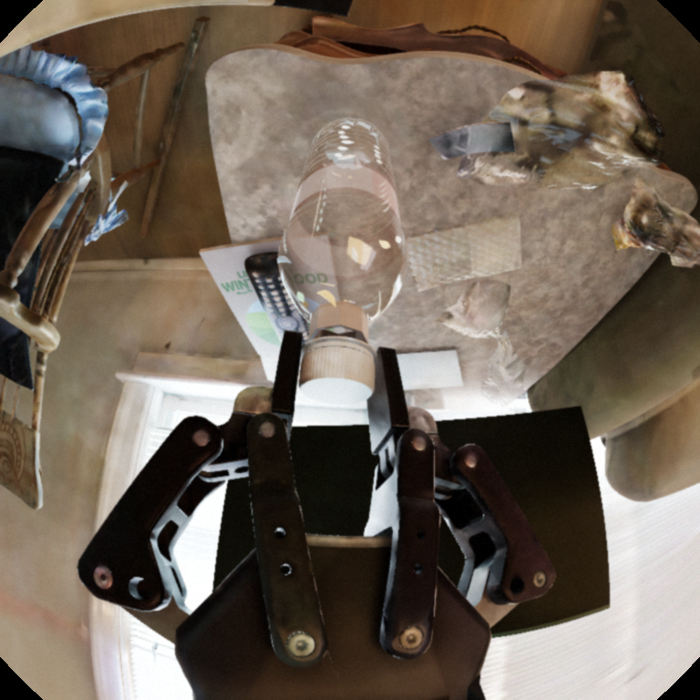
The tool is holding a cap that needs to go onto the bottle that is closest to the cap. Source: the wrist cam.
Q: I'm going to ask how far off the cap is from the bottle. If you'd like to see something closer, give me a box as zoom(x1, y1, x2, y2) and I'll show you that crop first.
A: zoom(300, 300, 410, 410)
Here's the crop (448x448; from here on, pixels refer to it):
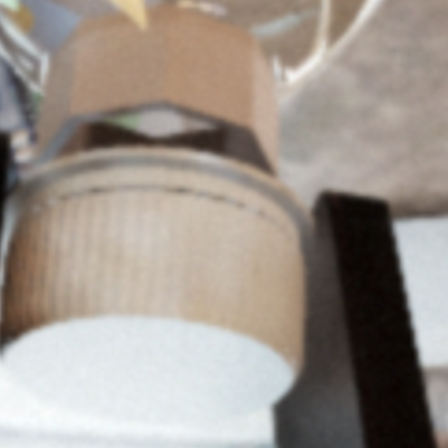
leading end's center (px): [156, 226]
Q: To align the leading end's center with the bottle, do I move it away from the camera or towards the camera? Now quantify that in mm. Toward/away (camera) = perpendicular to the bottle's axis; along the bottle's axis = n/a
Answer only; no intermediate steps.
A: 0.1 mm away
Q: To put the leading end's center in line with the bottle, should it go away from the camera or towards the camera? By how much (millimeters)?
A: 0.1 mm away
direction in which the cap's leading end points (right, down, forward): [0.04, -0.87, 0.49]
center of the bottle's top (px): [156, 172]
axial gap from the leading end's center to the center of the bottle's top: 6.3 mm
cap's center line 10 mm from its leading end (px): [150, 320]
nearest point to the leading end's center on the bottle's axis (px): [153, 226]
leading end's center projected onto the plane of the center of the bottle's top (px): [159, 172]
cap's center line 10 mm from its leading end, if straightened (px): [152, 318]
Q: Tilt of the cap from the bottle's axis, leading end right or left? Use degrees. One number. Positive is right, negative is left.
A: 0.6
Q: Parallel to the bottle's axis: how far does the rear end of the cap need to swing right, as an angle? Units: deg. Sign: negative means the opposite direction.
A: 0.6
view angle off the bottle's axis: 57.0 degrees
